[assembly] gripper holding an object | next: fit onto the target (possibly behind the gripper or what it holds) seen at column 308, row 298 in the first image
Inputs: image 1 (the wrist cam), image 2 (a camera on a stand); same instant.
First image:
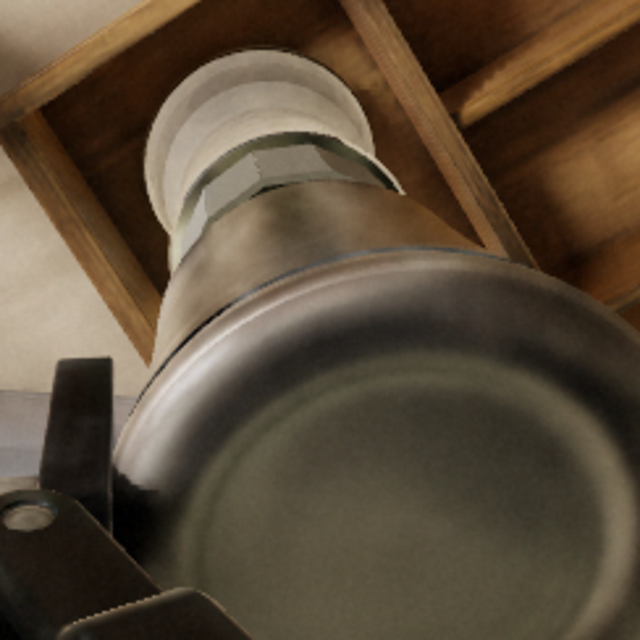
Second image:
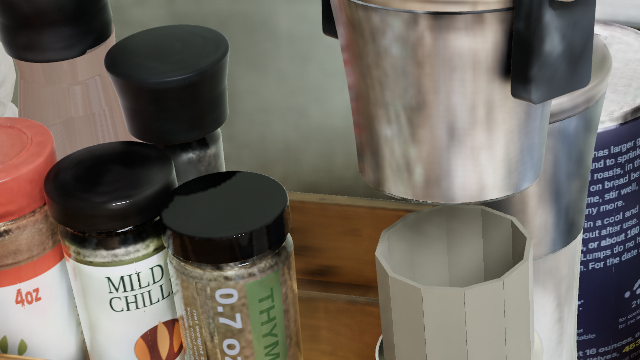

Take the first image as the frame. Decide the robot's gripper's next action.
Swing the object's tail end 3° to the left and 7° toward the top of the picture, pivoting on its leading end. Then push it straight on.
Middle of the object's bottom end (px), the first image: (320, 336)
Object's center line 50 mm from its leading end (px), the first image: (386, 504)
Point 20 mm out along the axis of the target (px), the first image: (320, 328)
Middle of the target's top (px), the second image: (453, 245)
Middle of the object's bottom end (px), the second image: (450, 167)
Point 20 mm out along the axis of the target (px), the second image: (450, 182)
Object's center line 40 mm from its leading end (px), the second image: (450, 22)
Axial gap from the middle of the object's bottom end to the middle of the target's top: 2.50 cm
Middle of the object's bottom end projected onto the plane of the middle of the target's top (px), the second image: (454, 246)
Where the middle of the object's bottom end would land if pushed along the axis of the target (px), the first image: (306, 297)
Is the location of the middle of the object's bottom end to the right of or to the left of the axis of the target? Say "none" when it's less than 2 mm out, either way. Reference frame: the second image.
none
